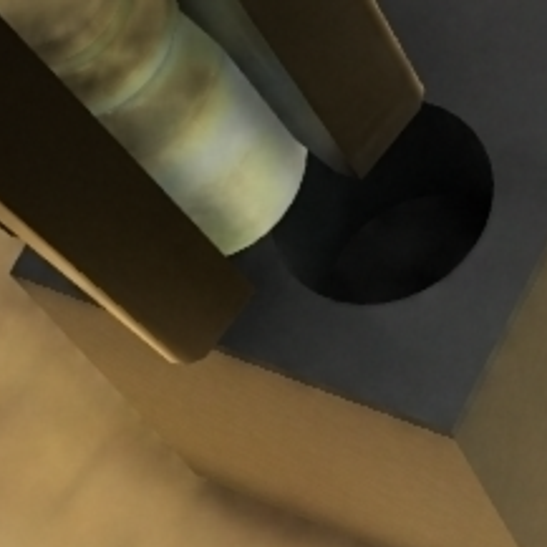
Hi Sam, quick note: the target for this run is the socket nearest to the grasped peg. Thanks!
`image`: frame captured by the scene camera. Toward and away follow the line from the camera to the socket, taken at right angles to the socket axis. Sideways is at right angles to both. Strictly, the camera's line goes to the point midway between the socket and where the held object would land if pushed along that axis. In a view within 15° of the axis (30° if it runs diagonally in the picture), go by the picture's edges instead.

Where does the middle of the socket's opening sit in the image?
(380,200)
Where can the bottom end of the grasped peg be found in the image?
(217,171)
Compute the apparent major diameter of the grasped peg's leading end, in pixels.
211 px
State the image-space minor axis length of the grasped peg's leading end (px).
166 px
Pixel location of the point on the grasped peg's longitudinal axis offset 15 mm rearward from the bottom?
(96,38)
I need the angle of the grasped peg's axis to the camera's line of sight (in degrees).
41°
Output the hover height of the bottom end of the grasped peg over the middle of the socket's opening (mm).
9.9 mm
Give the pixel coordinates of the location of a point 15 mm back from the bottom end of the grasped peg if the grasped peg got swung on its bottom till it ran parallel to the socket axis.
(122,27)
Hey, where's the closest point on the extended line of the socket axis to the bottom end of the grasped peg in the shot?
(336,117)
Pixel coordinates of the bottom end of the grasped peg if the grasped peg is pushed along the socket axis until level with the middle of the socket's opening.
(269,250)
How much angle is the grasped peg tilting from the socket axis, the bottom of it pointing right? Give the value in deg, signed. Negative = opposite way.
+6
